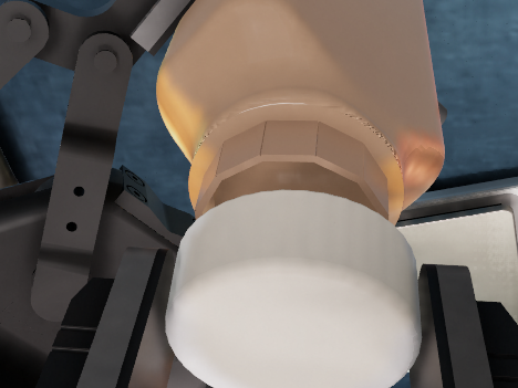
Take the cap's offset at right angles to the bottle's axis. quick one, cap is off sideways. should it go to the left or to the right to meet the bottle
to the left

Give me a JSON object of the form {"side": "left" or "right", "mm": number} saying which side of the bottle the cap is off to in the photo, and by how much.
{"side": "right", "mm": 2}

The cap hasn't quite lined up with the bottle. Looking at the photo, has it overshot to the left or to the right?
It has overshot to the right.

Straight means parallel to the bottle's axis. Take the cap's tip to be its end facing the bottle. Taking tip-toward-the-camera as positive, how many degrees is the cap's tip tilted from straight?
7.0 degrees
